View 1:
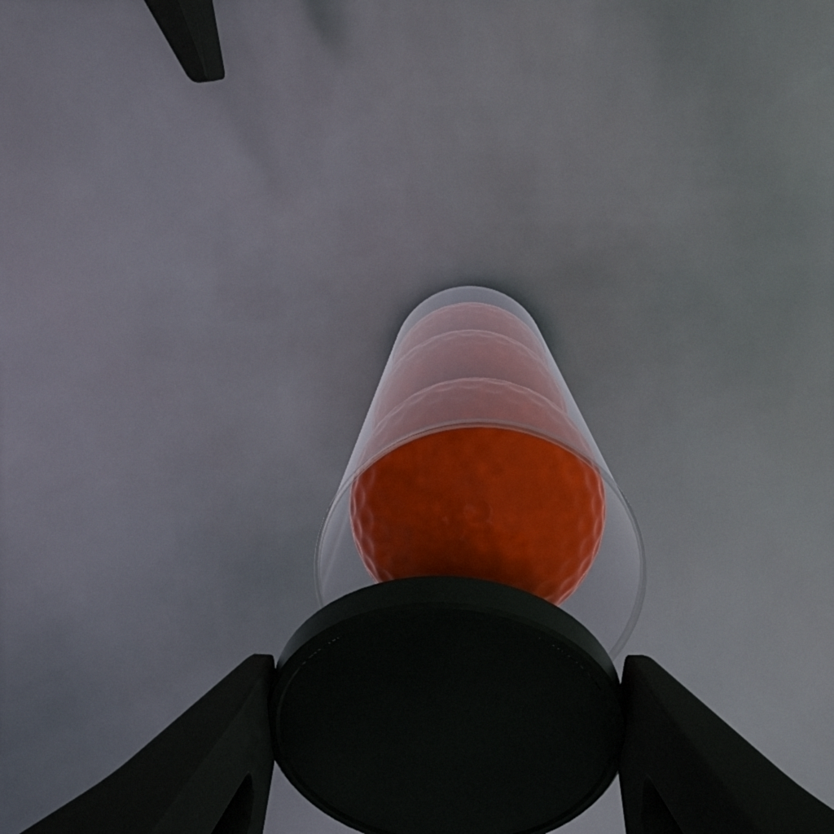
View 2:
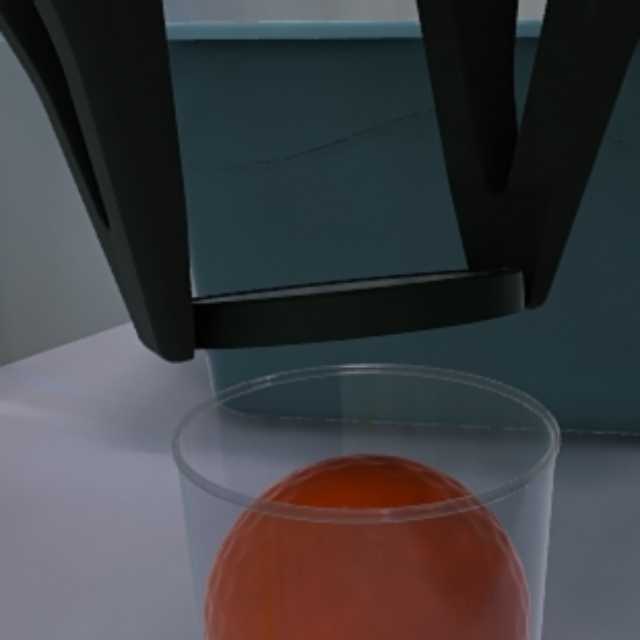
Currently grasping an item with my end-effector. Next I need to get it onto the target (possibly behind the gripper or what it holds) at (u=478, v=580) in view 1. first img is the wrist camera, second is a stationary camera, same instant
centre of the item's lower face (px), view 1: [445, 710]
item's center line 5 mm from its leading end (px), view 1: [444, 741]
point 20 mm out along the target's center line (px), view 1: [482, 664]
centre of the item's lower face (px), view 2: [344, 324]
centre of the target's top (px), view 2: [366, 423]
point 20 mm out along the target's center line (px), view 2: [363, 255]
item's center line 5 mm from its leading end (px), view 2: [340, 285]
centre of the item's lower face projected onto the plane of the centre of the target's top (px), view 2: [346, 380]
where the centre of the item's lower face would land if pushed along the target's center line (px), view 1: [446, 676]
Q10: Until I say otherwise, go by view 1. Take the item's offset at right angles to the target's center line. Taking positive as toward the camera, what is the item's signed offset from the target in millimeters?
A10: -15.5 mm
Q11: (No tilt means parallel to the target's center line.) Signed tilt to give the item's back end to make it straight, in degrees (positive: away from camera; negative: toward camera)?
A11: -13°
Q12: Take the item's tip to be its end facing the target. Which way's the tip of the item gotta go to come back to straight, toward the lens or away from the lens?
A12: Away
